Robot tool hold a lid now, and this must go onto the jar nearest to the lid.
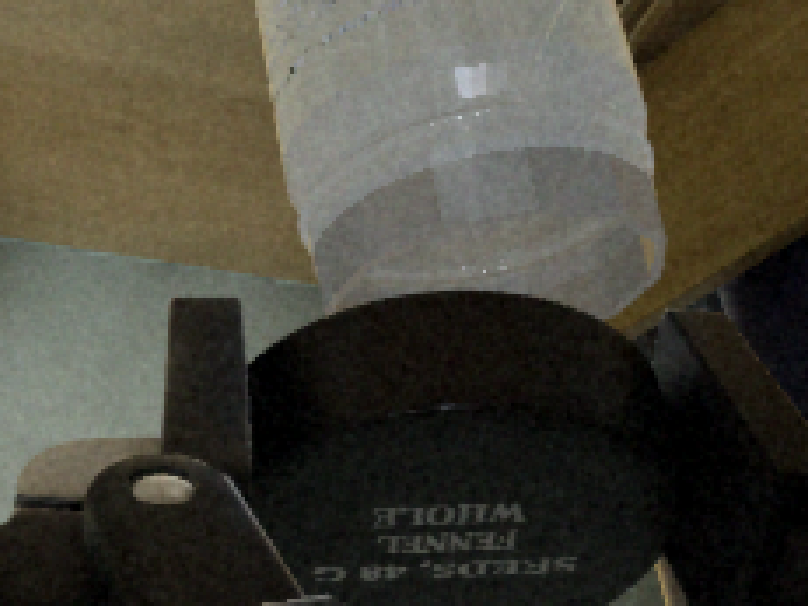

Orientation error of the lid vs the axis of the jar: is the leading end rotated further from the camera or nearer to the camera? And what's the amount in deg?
Further, 17°
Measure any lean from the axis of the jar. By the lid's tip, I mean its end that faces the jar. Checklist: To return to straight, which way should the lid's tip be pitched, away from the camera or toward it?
The tip should be pitched 17° toward the camera.
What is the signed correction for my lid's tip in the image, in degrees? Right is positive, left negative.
-4°
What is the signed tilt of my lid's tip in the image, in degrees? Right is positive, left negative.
4°
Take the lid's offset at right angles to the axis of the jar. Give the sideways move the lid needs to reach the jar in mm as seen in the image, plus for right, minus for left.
+9.5 mm
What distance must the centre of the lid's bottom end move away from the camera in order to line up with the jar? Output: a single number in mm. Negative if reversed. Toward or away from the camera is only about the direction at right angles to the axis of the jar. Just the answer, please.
15.2
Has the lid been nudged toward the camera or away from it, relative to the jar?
Toward it
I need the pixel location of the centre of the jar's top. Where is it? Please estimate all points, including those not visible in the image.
(497, 292)
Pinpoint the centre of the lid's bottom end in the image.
(437, 437)
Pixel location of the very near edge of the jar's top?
(486, 217)
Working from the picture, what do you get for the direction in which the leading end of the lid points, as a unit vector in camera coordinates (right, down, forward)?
[0.05, -0.73, 0.68]
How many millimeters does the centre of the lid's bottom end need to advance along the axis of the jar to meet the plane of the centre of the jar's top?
21.0 mm
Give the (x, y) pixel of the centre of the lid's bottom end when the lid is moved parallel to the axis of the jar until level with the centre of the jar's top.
(404, 255)
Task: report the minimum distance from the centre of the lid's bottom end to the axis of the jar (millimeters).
18.0 mm
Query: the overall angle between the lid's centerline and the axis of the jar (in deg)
17°
